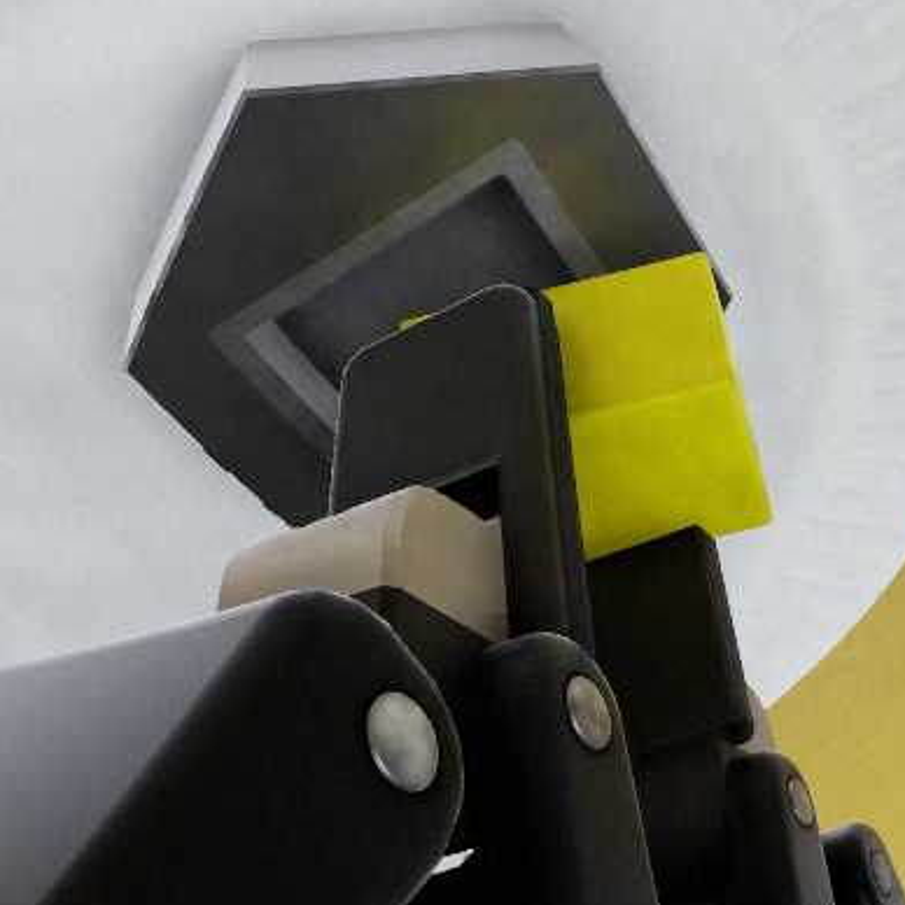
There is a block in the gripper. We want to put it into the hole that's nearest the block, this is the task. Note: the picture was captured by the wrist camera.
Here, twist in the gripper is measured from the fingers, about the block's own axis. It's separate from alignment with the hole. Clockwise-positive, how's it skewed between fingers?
+15°

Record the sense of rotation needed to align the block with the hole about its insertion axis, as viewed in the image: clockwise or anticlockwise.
anticlockwise

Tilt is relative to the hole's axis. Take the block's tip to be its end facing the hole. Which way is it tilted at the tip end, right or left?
right

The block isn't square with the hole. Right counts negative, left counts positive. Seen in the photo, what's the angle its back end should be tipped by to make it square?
-16°

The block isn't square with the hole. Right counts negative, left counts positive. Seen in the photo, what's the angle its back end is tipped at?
16°

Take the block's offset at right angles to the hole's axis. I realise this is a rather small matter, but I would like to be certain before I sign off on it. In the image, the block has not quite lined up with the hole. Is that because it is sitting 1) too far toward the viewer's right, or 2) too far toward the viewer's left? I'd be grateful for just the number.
1

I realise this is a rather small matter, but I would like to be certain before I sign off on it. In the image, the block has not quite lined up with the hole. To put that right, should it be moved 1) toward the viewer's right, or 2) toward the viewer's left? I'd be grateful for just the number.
2

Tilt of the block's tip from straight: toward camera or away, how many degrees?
Toward, 9°

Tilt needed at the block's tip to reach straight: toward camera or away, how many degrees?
Away, 9°
